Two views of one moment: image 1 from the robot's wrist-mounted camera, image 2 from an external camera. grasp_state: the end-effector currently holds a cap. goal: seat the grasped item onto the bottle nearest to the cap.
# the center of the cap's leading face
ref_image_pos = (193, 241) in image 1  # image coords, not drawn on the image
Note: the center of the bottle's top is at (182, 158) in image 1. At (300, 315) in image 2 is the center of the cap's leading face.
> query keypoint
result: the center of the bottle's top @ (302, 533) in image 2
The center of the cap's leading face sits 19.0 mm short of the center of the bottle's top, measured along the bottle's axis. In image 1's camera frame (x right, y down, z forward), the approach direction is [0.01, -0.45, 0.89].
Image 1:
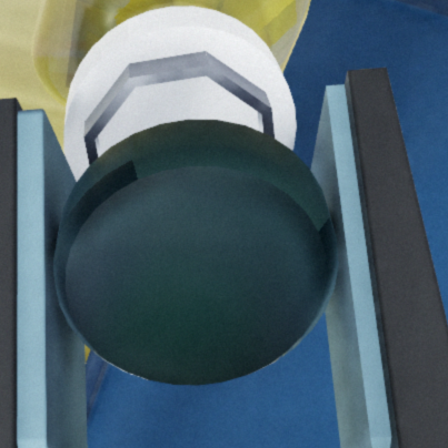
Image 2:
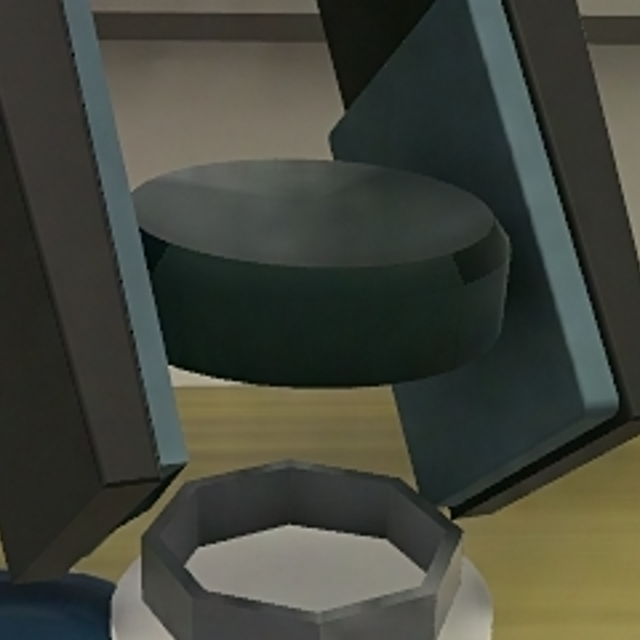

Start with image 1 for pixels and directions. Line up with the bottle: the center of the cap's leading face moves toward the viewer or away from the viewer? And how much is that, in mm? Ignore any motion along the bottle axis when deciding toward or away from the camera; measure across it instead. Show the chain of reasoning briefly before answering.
Image 1: leading end at (193, 241), bottle at (182, 158)
Image 2: leading end at (300, 315), bottle at (302, 533)
Let g be the gap along the axis, d the offset away from image 1's camera, and s the offset to the right in image 1
s ≈ -0.2 mm
In image 1 it looks 10.0 mm out along the axis: 0.43 g + 0.9 d = 10.0
In image 2 it looks 17.3 mm out along the axis: 0.87 g + 0.44 d - 0.24 s = 17.3
Solving: g = 18.7 mm, d = 2.2 mm
=> 2.2 mm toward
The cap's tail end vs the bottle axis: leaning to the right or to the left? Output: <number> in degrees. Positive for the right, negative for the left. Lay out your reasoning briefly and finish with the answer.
Leading end at (193, 241)
10 mm back along its center line: (194, 287)
If it were straight, that would be at (199, 287)
The difference has a component of 5.5 px to the left
At about 9.2 px/mm, that's 5.5 / 9.2 = 0.6 mm
Its tail end leans asin(0.6 / 10) = 3° that way, so its leading end points to the right
=> -3
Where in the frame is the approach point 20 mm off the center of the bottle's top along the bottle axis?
(193, 231)
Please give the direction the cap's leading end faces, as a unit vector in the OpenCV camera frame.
[0.07, -0.45, 0.89]
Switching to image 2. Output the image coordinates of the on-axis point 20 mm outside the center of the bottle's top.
(309, 312)
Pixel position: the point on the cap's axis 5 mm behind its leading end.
(305, 256)
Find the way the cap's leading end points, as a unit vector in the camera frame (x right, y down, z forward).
[-0.06, 0.91, 0.41]
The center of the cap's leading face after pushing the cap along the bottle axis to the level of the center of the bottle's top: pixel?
(294, 522)
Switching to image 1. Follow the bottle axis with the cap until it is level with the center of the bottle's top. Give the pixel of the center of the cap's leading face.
(182, 170)
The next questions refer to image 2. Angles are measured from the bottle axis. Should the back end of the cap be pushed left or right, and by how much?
Left, 3°
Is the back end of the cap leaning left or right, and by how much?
Right, 3°
